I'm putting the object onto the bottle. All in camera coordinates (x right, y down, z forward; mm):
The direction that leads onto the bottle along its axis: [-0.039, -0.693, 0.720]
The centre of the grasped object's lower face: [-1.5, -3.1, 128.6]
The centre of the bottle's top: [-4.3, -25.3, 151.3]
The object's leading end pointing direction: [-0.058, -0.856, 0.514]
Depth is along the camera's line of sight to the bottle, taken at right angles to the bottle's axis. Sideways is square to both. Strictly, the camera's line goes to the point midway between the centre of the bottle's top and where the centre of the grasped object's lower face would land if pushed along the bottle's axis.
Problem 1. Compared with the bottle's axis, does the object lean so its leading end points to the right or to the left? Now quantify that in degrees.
1° left
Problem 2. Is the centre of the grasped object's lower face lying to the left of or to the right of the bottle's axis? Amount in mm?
1.6 mm right
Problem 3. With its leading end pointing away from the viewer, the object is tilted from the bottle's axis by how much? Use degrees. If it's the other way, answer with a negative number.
-15
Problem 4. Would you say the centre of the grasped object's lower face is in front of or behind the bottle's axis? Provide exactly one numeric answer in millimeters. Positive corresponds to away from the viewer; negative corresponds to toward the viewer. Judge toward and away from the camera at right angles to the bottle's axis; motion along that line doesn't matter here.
0.3
